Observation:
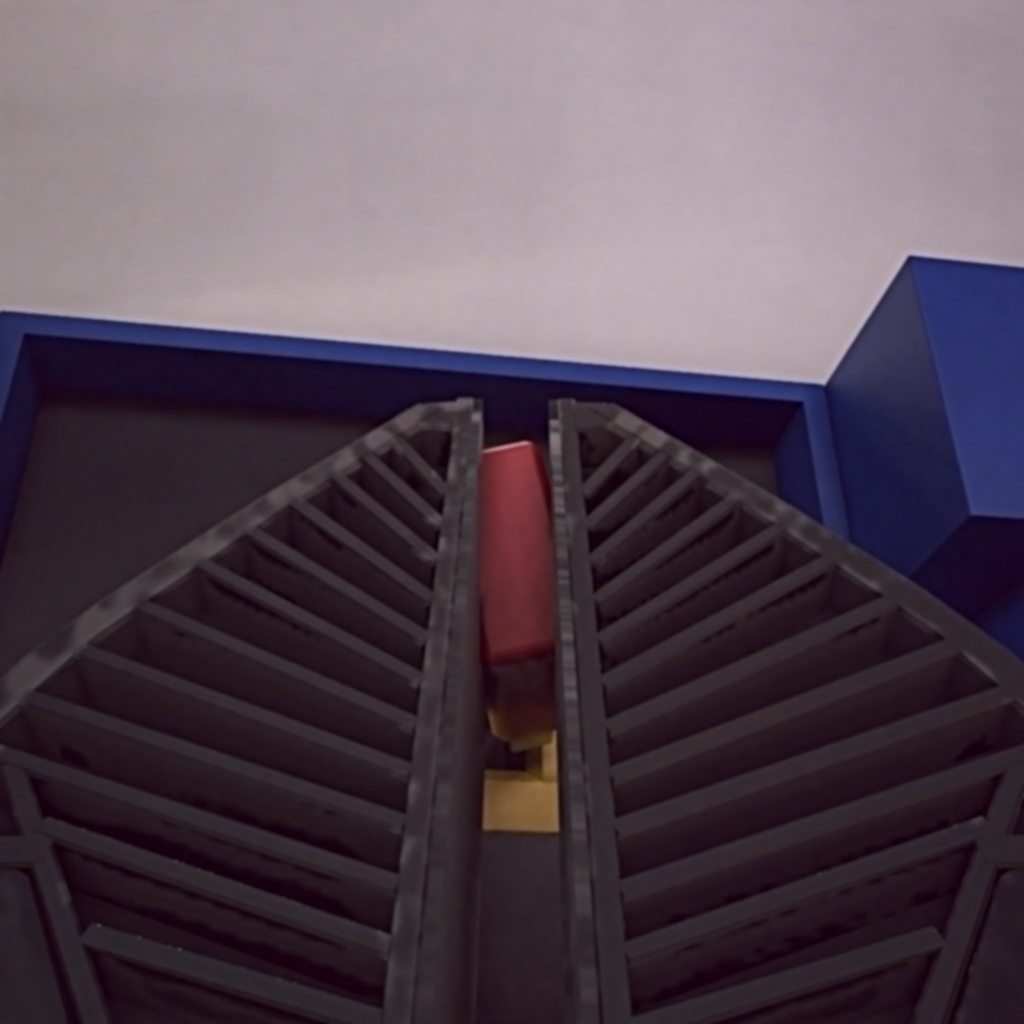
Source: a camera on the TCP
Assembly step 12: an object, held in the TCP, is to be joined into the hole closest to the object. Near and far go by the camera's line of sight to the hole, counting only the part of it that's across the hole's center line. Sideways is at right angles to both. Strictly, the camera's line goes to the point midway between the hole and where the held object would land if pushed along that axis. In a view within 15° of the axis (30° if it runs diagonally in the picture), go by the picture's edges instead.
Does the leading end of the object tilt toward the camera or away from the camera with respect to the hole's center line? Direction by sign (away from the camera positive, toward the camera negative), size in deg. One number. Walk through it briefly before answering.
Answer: Leading end at [519, 693]
30 mm back along its center line: [514, 601]
If it were straight, that would be at [579, 556]
The difference has a component of 61.8 px toward the camera
At about 11.11 px/mm, that's 61.8 / 11.11 = 5.6 mm
Its top leans asin(5.6 / 30) = 11° that way, so its leading end points away from the camera
Answer: 11
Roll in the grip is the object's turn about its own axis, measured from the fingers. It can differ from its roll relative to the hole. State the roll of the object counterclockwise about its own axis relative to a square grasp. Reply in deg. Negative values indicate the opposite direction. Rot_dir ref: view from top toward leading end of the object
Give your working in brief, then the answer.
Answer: Across its leading end, its midline runs from [498, 698] to [540, 689]
Square in the fingers, that would run from [498, 694] to [541, 693]
So it's rolled about 12° counterclockwise
Answer: 12
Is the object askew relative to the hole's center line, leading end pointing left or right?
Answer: right
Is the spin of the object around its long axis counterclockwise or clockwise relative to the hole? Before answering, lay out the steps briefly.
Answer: Across its leading end, its midline runs from [498, 698] to [540, 689]
Matched to the hole, that would run from [498, 693] to [541, 693]
So it's rolled about 13° counterclockwise
Answer: counterclockwise
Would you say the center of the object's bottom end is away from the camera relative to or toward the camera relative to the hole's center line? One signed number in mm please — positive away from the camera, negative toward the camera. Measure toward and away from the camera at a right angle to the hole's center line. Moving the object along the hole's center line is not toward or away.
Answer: 1.0
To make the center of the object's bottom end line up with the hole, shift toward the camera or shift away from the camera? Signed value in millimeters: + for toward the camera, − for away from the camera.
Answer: 1.0
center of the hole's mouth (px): [499, 705]
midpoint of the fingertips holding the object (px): [519, 545]
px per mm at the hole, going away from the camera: 9.1
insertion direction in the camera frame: [-0.15, 0.50, 0.85]
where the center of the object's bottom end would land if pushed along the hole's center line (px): [515, 703]
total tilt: 12°
